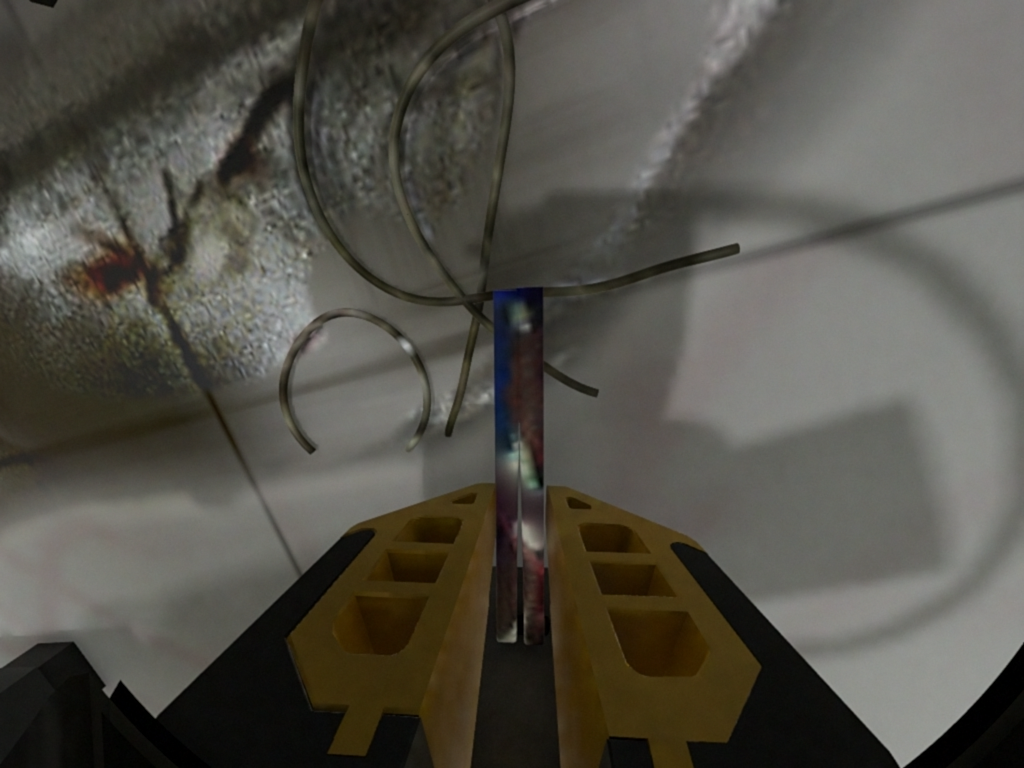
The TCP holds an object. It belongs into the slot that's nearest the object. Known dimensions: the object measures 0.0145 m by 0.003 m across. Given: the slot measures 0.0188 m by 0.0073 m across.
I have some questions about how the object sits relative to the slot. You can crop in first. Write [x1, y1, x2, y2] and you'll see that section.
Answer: [380, 478, 670, 768]
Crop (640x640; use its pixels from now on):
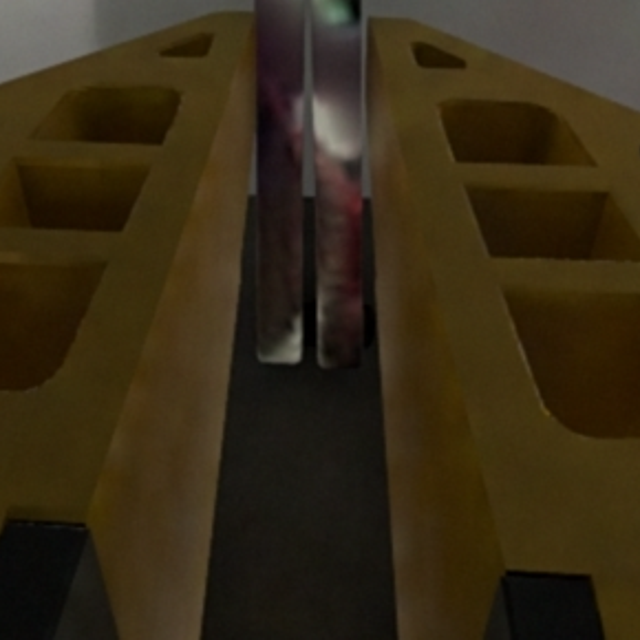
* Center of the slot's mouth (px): x=313, y=323
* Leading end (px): x=310, y=357
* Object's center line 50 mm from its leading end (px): x=307, y=50
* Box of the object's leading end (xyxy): [257, 345, 362, 369]
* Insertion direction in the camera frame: [0.16, 0.95, 0.26]
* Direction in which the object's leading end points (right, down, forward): [0.01, 0.95, 0.30]
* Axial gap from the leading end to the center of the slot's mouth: 3 mm
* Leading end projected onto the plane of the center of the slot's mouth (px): x=313, y=375
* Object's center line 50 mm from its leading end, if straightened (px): x=249, y=46
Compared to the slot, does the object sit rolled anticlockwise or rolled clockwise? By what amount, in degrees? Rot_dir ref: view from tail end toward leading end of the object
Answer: Anticlockwise, 9 degrees
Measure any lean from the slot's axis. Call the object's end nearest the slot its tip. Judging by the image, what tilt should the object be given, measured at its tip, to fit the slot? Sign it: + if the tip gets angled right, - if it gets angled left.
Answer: 8°
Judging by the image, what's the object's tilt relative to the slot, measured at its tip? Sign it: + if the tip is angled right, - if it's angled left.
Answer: -8°
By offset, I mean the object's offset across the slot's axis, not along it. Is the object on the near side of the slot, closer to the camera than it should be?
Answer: Yes
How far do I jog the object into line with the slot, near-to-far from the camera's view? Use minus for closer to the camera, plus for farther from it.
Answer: +8 mm
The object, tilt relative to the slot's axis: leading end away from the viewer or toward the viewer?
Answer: Away
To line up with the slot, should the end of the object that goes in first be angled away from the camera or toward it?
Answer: toward
